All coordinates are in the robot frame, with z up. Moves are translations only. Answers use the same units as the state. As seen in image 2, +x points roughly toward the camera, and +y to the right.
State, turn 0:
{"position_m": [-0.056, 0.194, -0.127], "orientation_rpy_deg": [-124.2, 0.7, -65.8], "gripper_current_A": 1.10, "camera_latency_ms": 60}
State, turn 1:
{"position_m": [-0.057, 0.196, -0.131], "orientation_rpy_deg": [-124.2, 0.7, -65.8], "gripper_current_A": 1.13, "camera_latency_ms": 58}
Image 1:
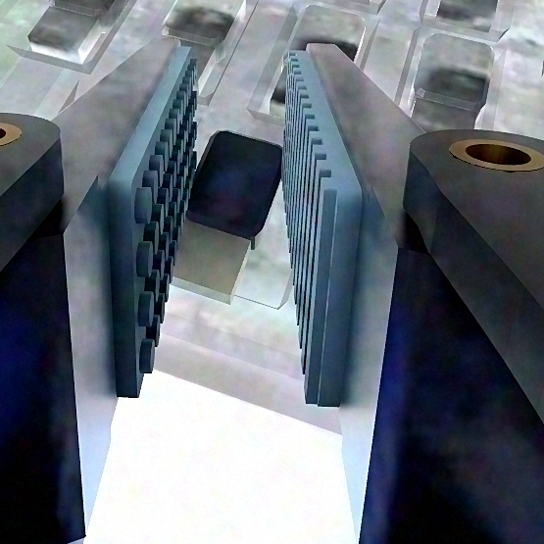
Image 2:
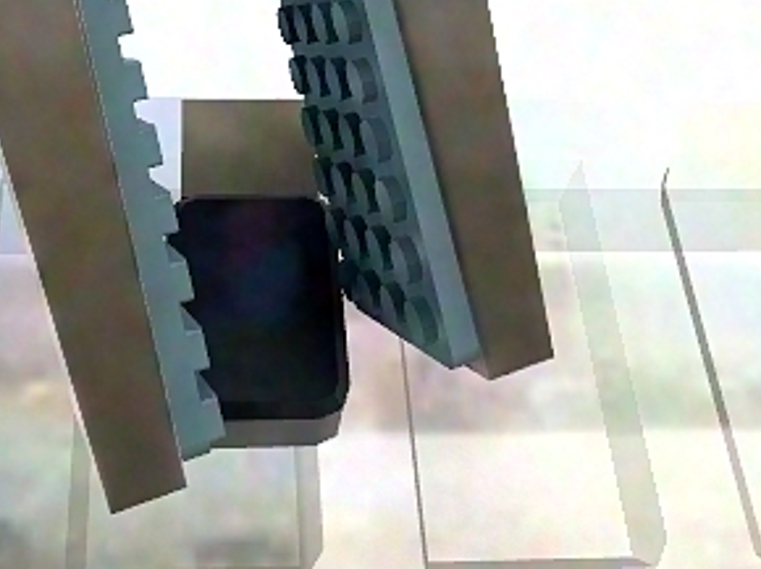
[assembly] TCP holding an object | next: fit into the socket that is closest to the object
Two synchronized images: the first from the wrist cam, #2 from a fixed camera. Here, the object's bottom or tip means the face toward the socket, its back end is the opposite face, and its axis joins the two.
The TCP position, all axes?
[-0.057, 0.196, -0.131]
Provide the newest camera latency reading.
58 ms
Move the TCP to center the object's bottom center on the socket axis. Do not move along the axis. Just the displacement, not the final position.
[0.006, -0.004, 0.000]
